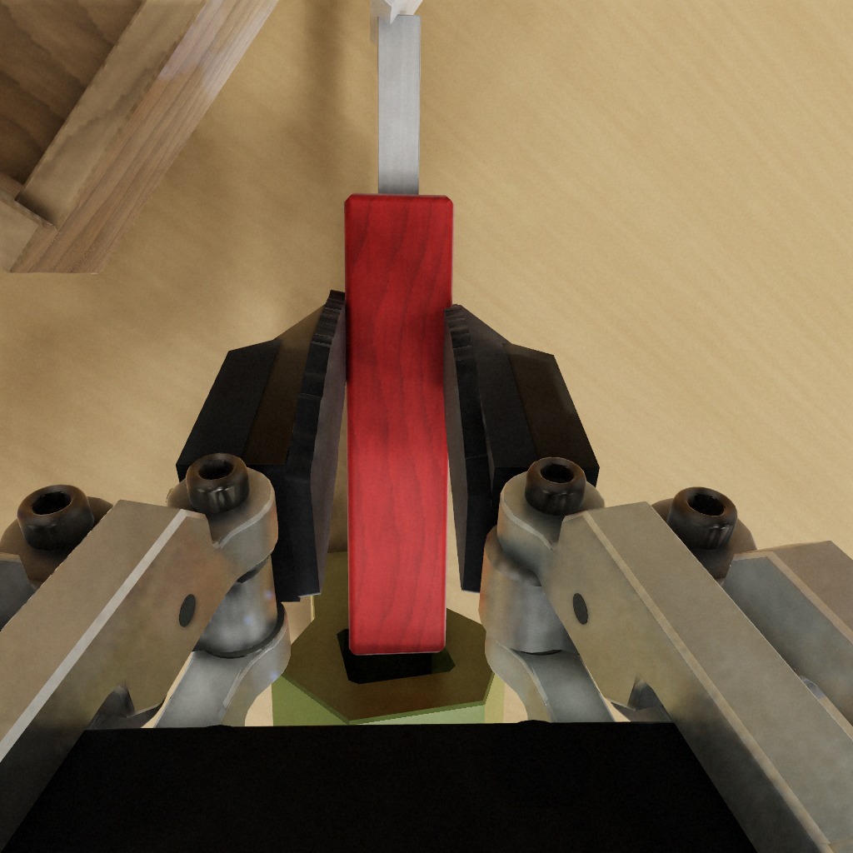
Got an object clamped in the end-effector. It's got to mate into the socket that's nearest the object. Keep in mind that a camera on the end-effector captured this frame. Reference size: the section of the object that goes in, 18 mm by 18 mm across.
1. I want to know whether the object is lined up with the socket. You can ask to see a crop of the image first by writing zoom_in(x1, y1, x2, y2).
zoom_in(210, 350, 680, 820)
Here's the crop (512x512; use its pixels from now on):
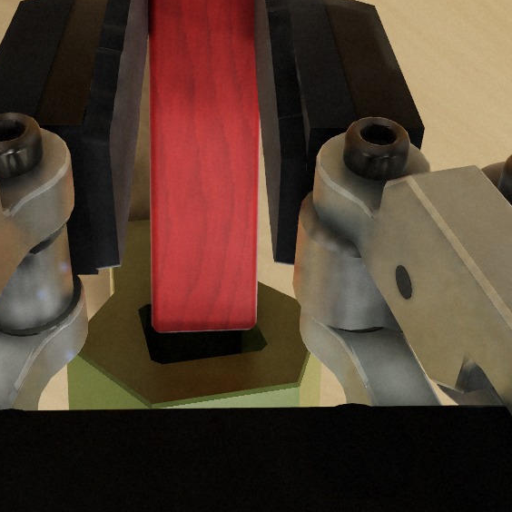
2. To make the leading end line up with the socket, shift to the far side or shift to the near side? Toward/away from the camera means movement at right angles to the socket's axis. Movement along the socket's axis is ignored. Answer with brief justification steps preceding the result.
Leading end at [202, 309], socket at [200, 326]
Gap along the axis ≈ 2.2 mm
Pushed straight in, it lands at [202, 320]
Its miss has a component of 5.8 px to the far side
Scale that way ≈ 2.91 px/mm
Offset = 5.8 / 2.91 = 2.0 mm
So: near side
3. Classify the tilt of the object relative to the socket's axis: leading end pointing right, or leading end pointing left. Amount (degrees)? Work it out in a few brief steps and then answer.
Leading end at [202, 309]
50 mm back along its center line: [203, 35]
If it were straight, that would be at [202, 36]
The difference has a component of 1.4 px right
At about 5.99 px/mm, that's 1.4 / 5.99 = 0.2 mm
Its tail end leans asin(0.2 / 50) = 0° that way
So: 0°
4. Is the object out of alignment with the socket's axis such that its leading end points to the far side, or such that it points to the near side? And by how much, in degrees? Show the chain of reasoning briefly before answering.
Leading end at [202, 309]
50 mm back along its center line: [203, 35]
If it were straight, that would be at [202, 36]
The difference has a component of 0.3 px to the far side
At about 0.91 px/mm, that's 0.3 / 0.91 = 0.3 mm
Its tail end leans asin(0.3 / 50) = 0° that way
So: 0°
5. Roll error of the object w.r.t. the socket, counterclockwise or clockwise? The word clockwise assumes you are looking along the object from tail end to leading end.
clockwise
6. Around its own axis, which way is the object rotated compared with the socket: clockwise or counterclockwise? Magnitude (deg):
clockwise, 9°
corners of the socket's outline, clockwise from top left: [136, 305], [240, 293], [270, 349], [152, 365]
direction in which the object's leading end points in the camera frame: [-0.01, 0.98, 0.21]
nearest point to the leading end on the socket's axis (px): [200, 315]
